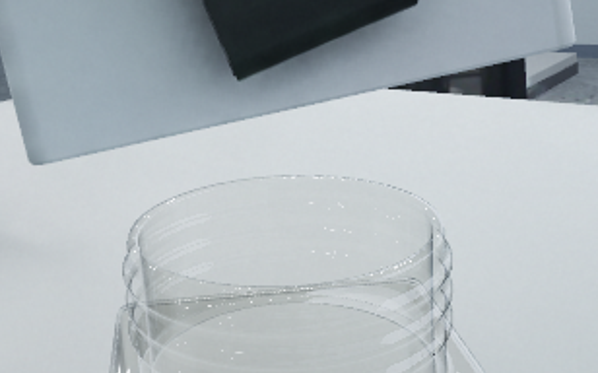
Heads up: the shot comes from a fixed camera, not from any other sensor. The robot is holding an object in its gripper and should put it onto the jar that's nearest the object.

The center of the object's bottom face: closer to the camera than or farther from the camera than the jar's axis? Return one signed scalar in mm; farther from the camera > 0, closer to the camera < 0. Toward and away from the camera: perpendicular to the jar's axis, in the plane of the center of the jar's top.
-4.4
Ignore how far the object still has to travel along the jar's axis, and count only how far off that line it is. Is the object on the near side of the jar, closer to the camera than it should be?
Yes
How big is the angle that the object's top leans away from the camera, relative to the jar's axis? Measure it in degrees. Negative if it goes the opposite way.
4
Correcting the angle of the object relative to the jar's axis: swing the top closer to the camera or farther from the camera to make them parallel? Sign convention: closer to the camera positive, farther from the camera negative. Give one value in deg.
4
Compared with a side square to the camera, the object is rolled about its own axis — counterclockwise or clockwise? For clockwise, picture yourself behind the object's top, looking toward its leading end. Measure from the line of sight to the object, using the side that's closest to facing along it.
counterclockwise
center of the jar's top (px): (283, 222)
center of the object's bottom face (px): (275, 79)
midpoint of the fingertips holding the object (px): (268, 8)
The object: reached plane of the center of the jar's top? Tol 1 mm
no
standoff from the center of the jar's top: 22.0 mm
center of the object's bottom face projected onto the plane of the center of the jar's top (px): (283, 233)
